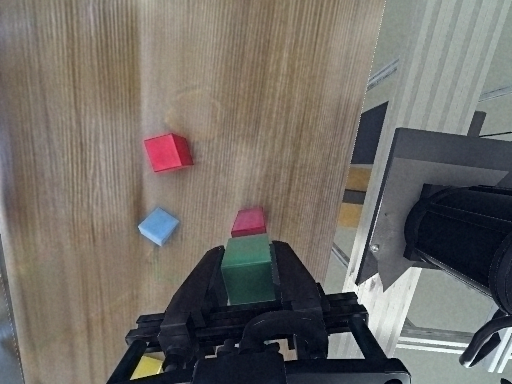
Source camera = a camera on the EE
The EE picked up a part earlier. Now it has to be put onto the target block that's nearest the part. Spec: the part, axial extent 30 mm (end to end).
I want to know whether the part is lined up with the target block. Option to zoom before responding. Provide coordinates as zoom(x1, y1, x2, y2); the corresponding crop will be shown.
zoom(200, 210, 300, 310)
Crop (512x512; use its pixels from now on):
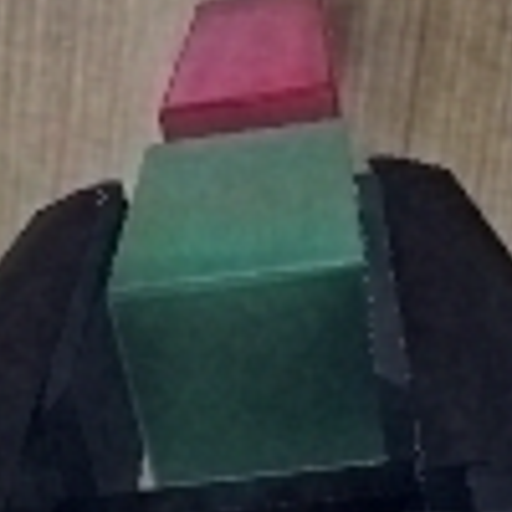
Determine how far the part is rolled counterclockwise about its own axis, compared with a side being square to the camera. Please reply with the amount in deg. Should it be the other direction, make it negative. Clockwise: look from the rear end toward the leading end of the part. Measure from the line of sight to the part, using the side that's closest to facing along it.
11
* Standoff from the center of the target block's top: 11 mm
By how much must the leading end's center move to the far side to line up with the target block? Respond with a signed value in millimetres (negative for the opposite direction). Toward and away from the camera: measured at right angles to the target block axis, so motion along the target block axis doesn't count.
1
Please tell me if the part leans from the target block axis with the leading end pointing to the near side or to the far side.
Near side
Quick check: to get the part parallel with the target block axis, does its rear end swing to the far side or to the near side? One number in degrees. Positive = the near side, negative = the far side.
6
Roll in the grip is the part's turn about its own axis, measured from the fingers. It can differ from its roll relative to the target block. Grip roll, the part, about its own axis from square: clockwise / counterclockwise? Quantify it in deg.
1 deg counterclockwise
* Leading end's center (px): [260, 214]
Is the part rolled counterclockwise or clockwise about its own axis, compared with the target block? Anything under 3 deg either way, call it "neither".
neither
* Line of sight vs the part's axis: 37 deg
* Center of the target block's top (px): [260, 183]
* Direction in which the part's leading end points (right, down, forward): [-0.01, -0.29, 0.96]
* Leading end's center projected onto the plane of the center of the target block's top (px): [263, 177]
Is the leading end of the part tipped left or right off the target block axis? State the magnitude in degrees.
1 deg left
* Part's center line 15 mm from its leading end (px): [258, 288]
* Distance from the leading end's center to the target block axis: 1 mm
